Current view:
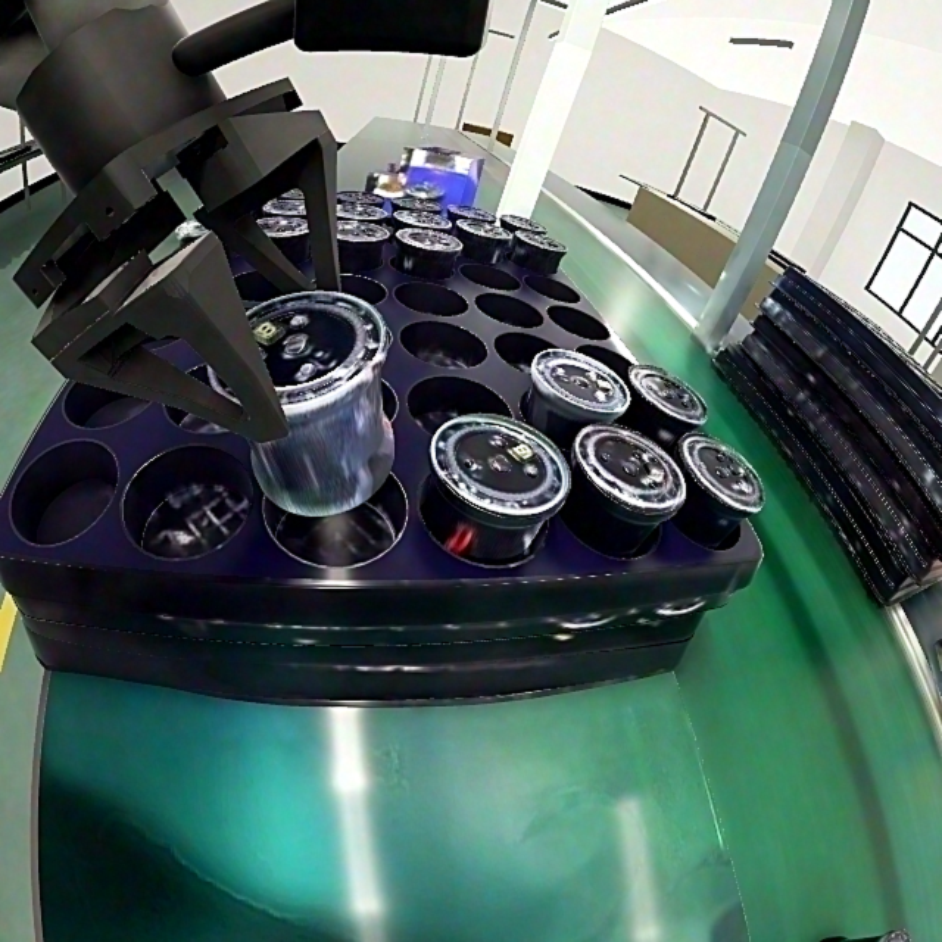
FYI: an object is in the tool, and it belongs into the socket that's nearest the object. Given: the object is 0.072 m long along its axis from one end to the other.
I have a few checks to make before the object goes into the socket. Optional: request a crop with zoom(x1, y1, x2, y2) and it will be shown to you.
zoom(170, 260, 530, 620)
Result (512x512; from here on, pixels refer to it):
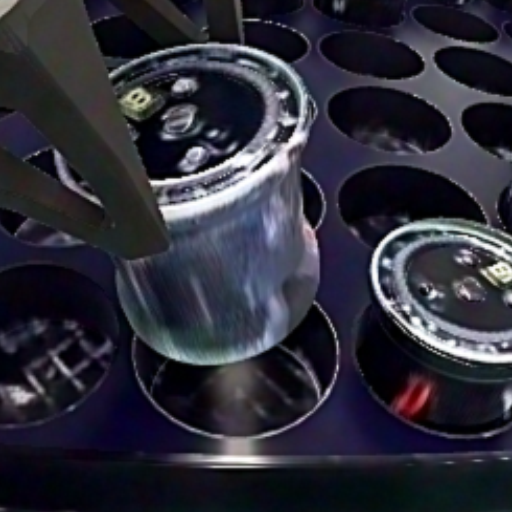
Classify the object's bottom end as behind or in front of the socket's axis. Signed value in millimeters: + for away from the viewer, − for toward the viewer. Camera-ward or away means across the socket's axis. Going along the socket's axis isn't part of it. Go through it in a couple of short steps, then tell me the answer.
Lower end at (220, 278), socket at (235, 346)
Gap along the axis ≈ 17.8 mm
Pushed straight in, it lands at (220, 313)
Its miss has a component of 33.1 px away from the viewer
Scale that way ≈ 2.12 px/mm
Offset = 33.1 / 2.12 = 15.6 mm
Final answer: +15.6
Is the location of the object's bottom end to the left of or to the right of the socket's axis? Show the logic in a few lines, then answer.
Lower end at (220, 278), socket at (235, 346)
Gap along the axis ≈ 17.8 mm
Pushed straight in, it lands at (220, 313)
Its miss has a component of 15.4 px to the left
Scale that way ≈ 2.73 px/mm
Offset = 15.4 / 2.73 = 5.6 mm
Final answer: left
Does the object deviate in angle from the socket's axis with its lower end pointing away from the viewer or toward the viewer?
away
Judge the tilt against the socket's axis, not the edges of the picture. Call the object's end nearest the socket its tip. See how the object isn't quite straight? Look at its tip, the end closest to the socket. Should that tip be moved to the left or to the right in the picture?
Left
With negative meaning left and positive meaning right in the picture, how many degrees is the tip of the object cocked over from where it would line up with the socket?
11°
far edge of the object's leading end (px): (221, 206)
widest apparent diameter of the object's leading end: 198 px
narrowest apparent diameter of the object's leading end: 156 px
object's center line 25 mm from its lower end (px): (207, 230)
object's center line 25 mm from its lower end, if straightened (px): (221, 223)
